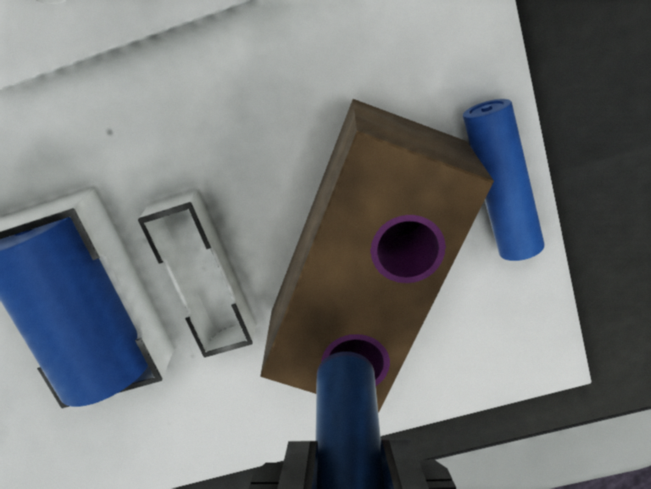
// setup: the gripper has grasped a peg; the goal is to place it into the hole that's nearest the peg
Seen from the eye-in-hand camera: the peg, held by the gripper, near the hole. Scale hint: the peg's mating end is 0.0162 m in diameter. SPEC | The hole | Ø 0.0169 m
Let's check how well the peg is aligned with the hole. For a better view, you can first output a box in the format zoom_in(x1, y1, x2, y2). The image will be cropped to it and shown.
zoom_in(190, 219, 460, 489)
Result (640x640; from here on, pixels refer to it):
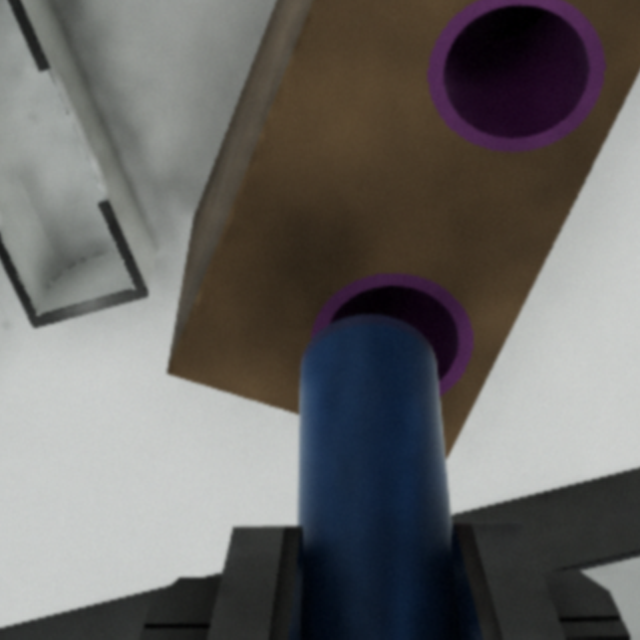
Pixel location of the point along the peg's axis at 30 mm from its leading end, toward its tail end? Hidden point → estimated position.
x=376, y=559
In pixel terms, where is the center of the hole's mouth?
x=391, y=343
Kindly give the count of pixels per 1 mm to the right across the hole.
7.9
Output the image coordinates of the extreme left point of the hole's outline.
x=324, y=345
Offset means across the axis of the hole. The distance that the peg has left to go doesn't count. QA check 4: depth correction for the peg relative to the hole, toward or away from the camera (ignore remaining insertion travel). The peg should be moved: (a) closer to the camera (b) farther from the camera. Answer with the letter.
b
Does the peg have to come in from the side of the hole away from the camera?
No
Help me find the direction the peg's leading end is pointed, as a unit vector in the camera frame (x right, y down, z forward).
[0.00, -0.47, 0.88]
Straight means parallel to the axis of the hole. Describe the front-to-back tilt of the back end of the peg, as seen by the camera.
Leaning away from the camera
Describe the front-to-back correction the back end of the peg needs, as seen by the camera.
Leaning toward the camera
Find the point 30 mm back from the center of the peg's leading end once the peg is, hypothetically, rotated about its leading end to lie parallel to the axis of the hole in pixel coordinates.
x=373, y=542
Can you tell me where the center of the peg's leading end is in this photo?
x=368, y=366
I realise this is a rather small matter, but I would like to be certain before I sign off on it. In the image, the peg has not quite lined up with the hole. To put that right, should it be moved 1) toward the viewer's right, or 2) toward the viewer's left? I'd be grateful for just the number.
1
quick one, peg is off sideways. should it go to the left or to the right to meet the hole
to the right
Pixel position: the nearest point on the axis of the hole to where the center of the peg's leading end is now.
x=394, y=399
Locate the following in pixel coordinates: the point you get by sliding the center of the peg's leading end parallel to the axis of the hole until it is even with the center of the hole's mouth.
x=366, y=310
